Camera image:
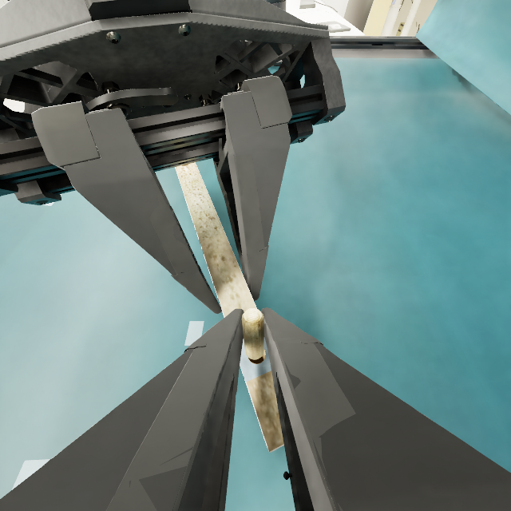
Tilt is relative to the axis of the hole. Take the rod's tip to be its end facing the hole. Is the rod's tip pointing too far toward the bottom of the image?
Yes
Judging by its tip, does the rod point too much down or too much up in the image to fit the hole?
down
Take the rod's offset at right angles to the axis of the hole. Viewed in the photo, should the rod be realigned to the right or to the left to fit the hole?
Right
